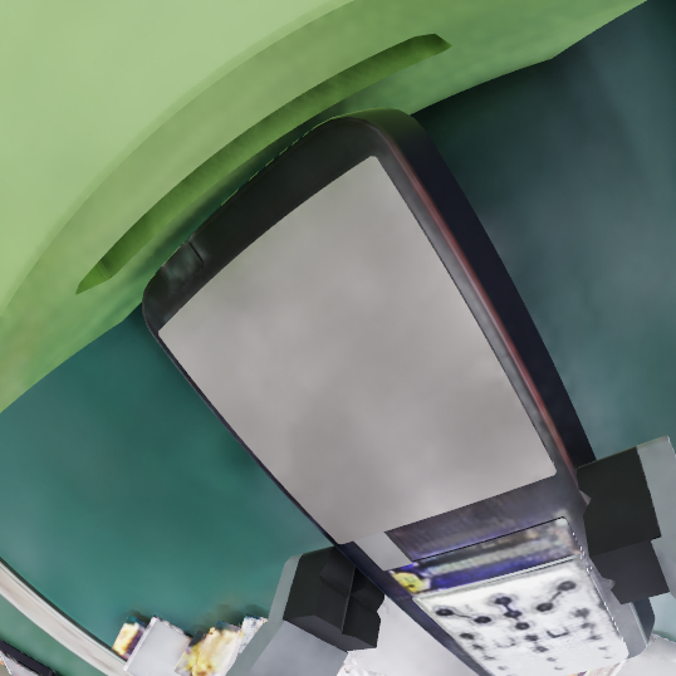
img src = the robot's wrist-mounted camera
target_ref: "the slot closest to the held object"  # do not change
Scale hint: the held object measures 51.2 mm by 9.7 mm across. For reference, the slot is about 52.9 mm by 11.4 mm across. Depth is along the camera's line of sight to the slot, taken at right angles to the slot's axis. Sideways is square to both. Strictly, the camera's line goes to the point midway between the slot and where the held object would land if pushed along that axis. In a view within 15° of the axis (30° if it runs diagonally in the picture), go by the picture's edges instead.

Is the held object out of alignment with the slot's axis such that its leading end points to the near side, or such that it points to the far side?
Far side
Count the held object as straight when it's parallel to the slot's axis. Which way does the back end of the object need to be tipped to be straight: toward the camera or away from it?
The back end needs to be tipped away from the camera.
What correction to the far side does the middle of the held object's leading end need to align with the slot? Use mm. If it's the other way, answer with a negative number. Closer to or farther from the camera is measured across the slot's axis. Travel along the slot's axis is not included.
-13.2
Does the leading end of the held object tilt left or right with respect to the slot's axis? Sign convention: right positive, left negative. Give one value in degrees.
-1
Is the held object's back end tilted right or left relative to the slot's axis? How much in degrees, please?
Right, 1°
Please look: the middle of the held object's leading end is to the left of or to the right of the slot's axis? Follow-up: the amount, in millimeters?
Left, 3.7 mm
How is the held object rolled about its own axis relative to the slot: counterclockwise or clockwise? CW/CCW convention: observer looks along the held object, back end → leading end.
Counterclockwise
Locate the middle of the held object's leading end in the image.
[236, 198]
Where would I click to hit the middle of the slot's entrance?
[241, 150]
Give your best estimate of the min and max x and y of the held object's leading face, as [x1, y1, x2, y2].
[140, 98, 375, 288]
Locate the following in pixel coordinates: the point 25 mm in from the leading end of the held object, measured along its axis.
[333, 338]
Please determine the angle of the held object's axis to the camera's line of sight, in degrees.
76°
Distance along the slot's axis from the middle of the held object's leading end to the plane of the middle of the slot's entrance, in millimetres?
2.2 mm
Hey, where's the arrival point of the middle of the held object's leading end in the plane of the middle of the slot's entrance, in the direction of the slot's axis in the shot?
[228, 186]
